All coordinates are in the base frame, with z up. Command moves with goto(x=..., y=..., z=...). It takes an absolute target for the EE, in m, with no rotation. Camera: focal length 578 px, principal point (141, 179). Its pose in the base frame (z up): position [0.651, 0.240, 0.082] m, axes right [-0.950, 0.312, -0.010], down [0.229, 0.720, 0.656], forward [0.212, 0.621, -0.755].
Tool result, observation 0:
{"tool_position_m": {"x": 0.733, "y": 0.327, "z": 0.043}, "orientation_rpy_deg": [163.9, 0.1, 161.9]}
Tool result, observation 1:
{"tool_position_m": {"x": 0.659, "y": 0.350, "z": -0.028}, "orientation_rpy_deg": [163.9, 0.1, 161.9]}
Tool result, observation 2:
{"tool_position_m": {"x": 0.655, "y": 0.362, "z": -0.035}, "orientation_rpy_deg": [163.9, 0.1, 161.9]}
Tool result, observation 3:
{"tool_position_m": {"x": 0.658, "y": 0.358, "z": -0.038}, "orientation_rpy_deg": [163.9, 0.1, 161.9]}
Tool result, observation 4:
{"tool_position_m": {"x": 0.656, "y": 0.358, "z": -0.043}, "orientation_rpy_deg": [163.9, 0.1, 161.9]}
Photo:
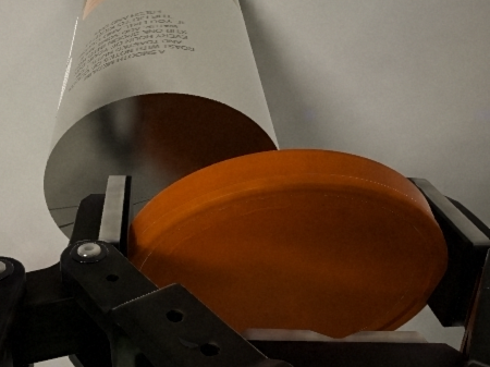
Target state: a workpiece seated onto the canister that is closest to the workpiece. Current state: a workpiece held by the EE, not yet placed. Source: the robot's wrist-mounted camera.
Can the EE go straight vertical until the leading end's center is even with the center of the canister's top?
goto(x=0.656, y=0.358, z=-0.075)
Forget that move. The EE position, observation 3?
{"x": 0.658, "y": 0.358, "z": -0.038}
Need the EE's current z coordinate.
-0.043
